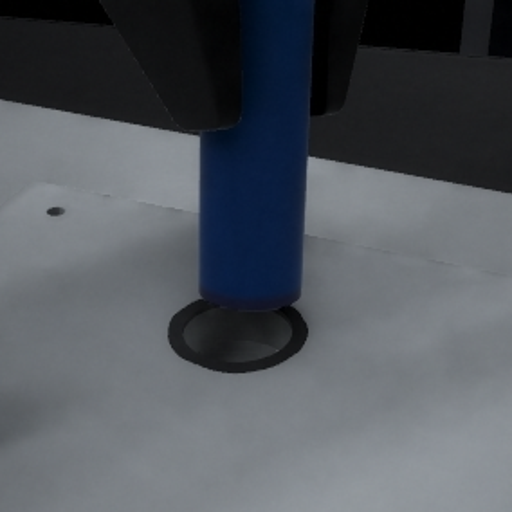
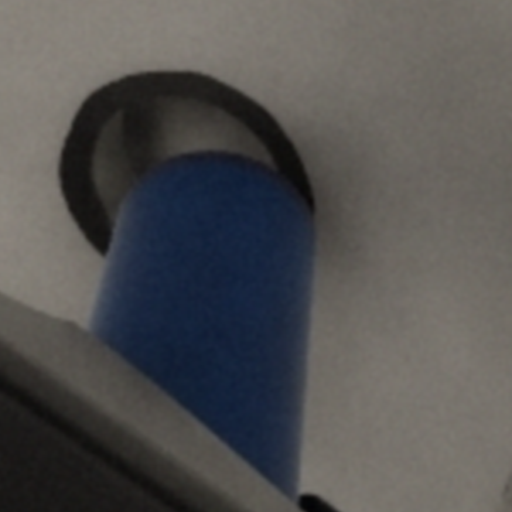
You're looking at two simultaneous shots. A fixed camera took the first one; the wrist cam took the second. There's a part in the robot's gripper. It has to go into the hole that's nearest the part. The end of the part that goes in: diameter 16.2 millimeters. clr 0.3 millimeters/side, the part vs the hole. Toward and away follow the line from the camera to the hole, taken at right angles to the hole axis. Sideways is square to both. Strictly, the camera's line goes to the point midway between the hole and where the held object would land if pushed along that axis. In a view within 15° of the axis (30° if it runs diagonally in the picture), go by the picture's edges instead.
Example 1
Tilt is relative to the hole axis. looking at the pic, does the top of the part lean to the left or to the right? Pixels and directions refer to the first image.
right
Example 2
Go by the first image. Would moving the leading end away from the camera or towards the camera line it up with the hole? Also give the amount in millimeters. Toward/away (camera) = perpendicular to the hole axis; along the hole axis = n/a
4 mm towards
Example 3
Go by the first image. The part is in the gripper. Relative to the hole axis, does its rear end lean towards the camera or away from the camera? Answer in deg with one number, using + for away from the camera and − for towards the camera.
12
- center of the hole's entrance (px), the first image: x=237, y=329
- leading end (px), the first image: x=250, y=294
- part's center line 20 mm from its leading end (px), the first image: x=253, y=170
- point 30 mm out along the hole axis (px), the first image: x=234, y=155
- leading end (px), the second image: x=216, y=235
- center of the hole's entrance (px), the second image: x=185, y=189
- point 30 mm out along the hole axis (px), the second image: x=45, y=404
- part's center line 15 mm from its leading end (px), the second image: x=197, y=344
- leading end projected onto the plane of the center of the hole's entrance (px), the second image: x=232, y=209
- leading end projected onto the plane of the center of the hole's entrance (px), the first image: x=250, y=316
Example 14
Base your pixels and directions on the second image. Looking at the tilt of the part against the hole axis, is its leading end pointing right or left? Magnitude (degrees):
11° left
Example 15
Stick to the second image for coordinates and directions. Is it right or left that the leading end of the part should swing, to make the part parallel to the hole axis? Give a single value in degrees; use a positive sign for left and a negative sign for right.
-11
